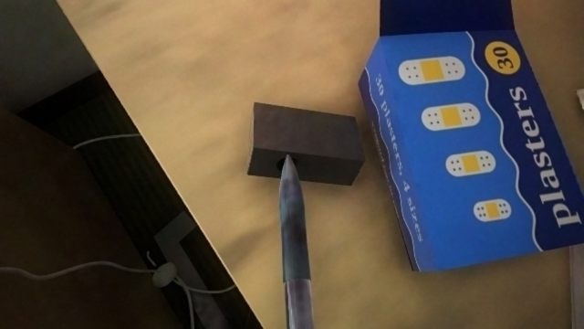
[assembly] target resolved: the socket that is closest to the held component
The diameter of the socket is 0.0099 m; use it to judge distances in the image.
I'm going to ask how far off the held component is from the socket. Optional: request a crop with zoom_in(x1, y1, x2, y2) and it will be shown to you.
zoom_in(230, 100, 360, 230)
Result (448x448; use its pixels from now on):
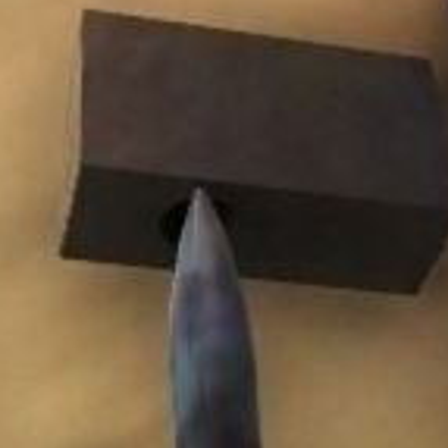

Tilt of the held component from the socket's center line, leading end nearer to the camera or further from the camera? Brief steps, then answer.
If it were straight, the held component would be seen about 47° from end-on
It's seen about 61° from end-on
Its rear end leans 61 - 47 = 14° further from the camera, so its leading end points nearer to the camera
=> Nearer

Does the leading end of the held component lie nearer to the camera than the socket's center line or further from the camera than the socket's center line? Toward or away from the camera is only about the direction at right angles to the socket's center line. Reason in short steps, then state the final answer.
Leading end at [199, 191], socket at [199, 225]
Gap along the axis ≈ 0.8 mm
Pushed straight in, it lands at [199, 186]
Its miss has a component of 38.6 px nearer to the camera
Scale that way ≈ 5.49 px/mm
Offset = 38.6 / 5.49 = 7.0 mm
=> Nearer
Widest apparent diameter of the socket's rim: 80 px
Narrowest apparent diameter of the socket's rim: 52 px
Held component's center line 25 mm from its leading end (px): [213, 387]
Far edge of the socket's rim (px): [201, 251]
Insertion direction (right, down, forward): [-0.05, -0.75, 0.66]
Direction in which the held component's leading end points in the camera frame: [-0.07, -0.89, 0.46]
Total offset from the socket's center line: 7.0 mm
